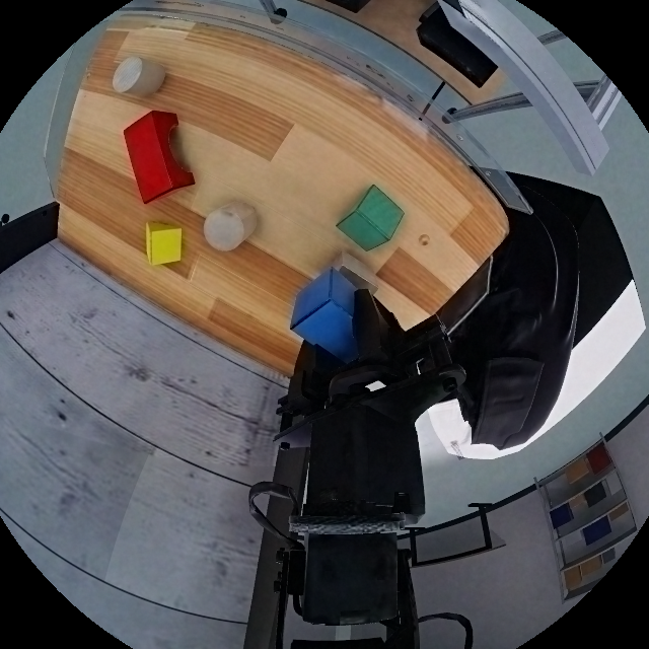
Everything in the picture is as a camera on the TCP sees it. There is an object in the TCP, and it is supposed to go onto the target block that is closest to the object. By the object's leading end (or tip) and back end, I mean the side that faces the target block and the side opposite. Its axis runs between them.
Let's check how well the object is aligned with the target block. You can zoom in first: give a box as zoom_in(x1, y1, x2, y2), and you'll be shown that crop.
zoom_in(280, 230, 430, 380)
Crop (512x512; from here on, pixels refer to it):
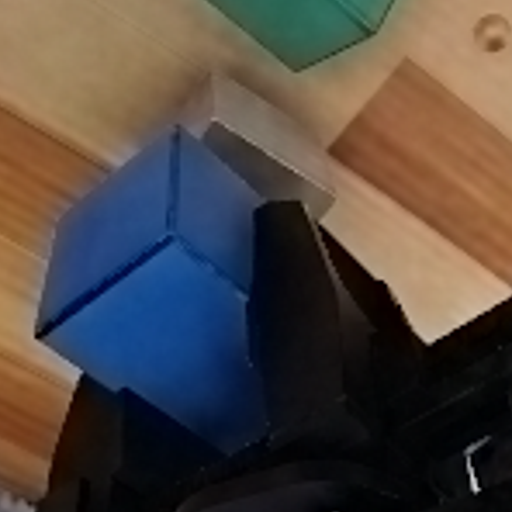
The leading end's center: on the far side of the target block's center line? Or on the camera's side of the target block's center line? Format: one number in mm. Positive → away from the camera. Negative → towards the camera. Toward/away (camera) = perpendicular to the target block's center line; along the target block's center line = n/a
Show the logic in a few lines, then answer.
Leading end at (236, 273), target block at (233, 216)
Gap along the axis ≈ 18.0 mm
Pushed straight on, it lands at (234, 223)
Its miss has a component of 7.4 px away from the camera
Scale that way ≈ 4.53 px/mm
Offset = 7.4 / 4.53 = 1.6 mm
Answer: 1.6
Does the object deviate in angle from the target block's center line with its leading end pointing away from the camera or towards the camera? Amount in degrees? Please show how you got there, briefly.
If it were straight, the object would be seen about 32° from end-on
It's seen about 41° from end-on
Its back end leans 41 - 32 = 9° away from the camera, so its leading end points towards the camera
Answer: Towards, 9 deg
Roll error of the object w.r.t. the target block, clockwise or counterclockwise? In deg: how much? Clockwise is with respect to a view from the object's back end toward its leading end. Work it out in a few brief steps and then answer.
Across its leading end, its midline runs from (177, 312) to (300, 230)
Matched to the target block, that would run from (191, 321) to (286, 220)
So it's rolled about 13° clockwise
Answer: Clockwise, 13 deg
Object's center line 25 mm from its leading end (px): (240, 379)
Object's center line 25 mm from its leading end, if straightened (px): (240, 360)
